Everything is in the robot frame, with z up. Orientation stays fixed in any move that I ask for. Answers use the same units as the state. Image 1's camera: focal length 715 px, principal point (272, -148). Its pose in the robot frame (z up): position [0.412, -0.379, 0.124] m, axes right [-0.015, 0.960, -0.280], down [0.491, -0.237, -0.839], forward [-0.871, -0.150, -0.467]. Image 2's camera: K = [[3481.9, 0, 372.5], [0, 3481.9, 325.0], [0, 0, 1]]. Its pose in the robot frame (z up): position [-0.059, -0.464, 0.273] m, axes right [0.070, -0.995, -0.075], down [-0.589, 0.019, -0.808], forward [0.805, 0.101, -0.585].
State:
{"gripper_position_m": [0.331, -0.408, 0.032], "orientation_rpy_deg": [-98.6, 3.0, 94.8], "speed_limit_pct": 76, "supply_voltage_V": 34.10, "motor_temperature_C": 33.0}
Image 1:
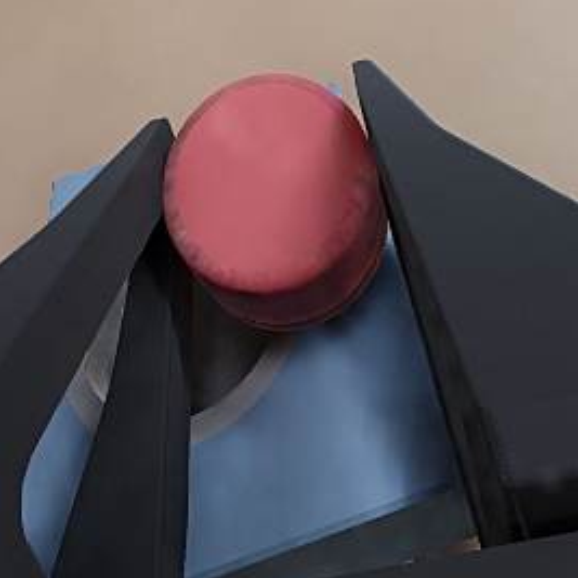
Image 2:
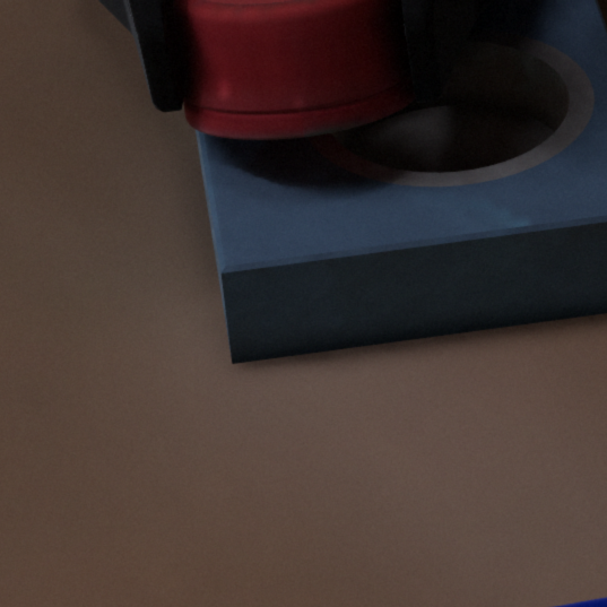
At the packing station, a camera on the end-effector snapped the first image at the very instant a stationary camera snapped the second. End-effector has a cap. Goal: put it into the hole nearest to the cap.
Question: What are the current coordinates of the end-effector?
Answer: [0.331, -0.408, 0.032]
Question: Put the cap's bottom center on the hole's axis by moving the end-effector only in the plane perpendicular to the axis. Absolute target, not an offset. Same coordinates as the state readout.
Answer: [0.338, -0.427, 0.032]
